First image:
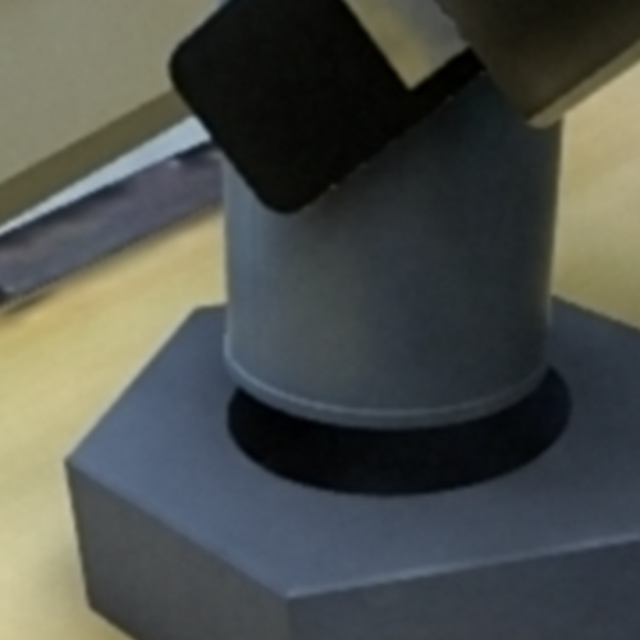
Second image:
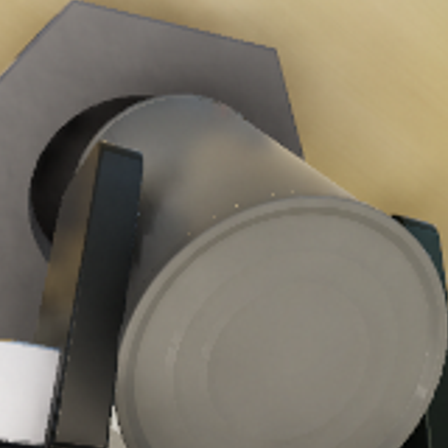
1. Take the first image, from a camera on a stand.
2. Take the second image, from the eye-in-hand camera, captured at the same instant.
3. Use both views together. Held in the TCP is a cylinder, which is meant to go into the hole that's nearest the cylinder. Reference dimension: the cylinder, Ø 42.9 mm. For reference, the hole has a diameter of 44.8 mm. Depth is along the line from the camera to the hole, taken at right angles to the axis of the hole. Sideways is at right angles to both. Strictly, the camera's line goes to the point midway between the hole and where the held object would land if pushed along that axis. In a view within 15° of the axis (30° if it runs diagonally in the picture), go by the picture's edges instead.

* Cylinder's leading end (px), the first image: (386, 353)
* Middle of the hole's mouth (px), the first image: (398, 404)
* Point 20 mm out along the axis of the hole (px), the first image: (392, 262)
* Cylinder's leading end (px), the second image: (175, 195)
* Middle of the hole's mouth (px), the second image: (137, 201)
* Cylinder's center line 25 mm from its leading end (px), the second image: (208, 243)
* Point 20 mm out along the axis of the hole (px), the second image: (152, 232)
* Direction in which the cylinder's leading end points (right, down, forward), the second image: [-0.25, -0.21, 0.94]
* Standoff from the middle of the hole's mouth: 3.6 mm
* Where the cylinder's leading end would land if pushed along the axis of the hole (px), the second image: (172, 190)
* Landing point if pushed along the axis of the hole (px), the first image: (387, 377)
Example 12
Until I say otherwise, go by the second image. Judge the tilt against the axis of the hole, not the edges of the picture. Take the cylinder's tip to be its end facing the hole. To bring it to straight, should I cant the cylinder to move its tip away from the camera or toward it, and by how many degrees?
Tip away from the camera, 4°
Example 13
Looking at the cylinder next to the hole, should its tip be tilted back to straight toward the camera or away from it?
Its tip should be tilted back away from the camera.
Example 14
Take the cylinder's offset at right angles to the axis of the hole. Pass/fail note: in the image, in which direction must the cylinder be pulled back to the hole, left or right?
Left
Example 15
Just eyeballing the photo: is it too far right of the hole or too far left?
It's too far right.
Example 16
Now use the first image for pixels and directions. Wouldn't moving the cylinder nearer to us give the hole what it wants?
Yes
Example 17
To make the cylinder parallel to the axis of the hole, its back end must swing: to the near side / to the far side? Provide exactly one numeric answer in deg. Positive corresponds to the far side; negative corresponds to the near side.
-2
